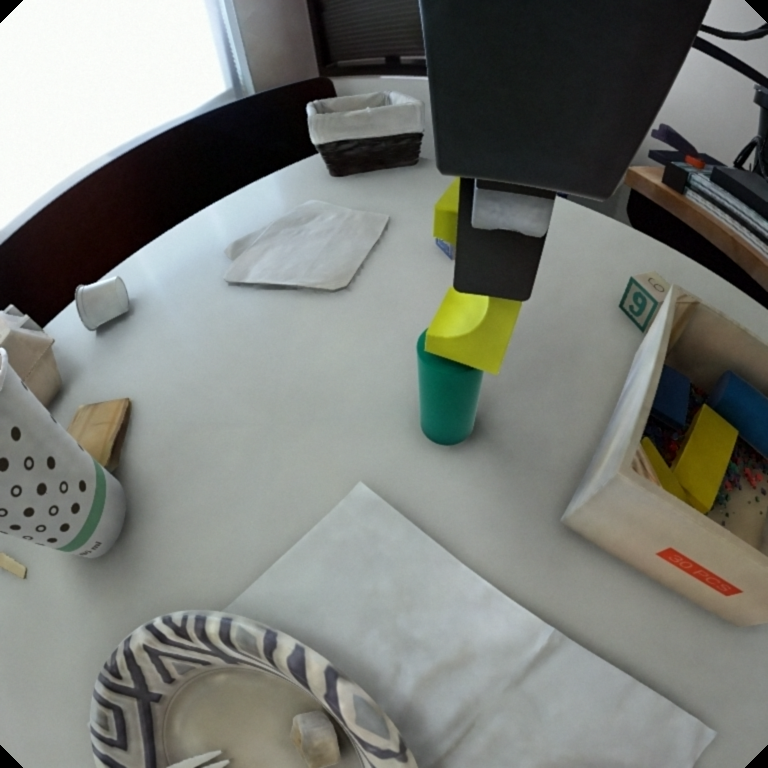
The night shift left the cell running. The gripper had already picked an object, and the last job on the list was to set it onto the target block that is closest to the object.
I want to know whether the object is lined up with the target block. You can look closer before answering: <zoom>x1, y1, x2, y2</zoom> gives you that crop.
<zoom>360, 270, 530, 440</zoom>
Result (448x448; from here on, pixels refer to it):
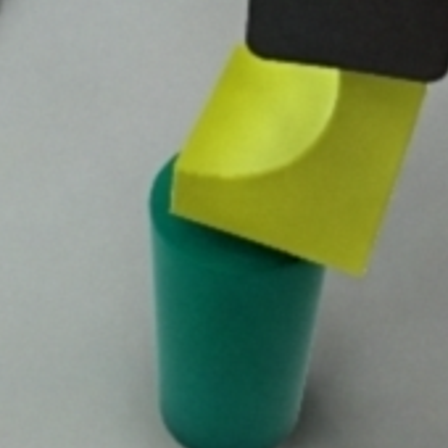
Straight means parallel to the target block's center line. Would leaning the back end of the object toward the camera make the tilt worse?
Yes
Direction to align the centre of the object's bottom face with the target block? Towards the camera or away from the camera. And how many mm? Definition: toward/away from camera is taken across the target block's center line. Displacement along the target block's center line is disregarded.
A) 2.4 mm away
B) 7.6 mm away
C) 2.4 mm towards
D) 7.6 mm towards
C
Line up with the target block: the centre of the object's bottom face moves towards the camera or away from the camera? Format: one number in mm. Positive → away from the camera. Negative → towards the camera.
-2.4
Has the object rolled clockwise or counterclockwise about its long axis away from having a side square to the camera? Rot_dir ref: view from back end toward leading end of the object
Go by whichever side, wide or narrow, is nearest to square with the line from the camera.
Clockwise
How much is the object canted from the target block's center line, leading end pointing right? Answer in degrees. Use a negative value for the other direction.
-4
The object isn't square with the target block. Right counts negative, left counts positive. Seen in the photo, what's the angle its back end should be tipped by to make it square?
4°
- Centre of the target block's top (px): [242, 198]
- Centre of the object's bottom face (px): [293, 175]
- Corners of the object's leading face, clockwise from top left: [232, 87], [403, 142], [361, 280], [169, 214]
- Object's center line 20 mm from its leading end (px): [314, 78]
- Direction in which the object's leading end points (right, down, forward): [0.04, 0.56, 0.83]
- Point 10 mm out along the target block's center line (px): [244, 151]
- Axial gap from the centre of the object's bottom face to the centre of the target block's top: 3.4 mm
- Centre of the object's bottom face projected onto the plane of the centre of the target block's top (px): [291, 191]
